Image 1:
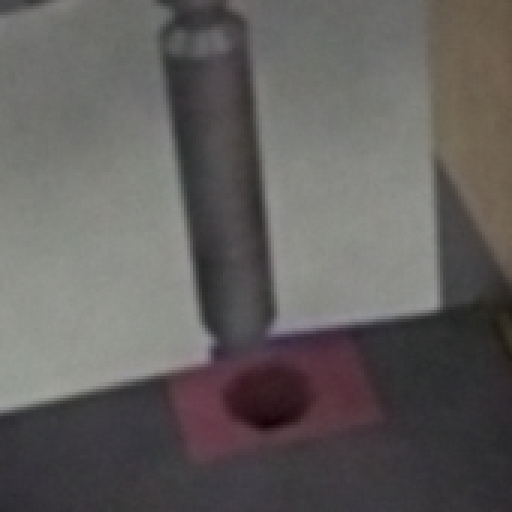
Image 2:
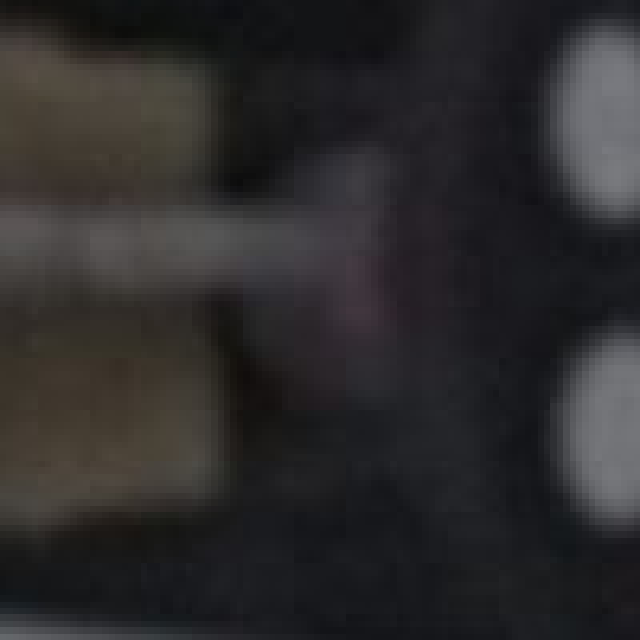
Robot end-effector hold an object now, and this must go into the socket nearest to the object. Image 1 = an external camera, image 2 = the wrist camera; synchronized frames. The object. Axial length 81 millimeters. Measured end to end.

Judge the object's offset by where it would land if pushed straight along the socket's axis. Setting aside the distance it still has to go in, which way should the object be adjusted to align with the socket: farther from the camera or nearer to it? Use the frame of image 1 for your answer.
Farther
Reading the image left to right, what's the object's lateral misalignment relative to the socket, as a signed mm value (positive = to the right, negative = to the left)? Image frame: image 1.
-1.7 mm
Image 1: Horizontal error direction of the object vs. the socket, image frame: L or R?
L
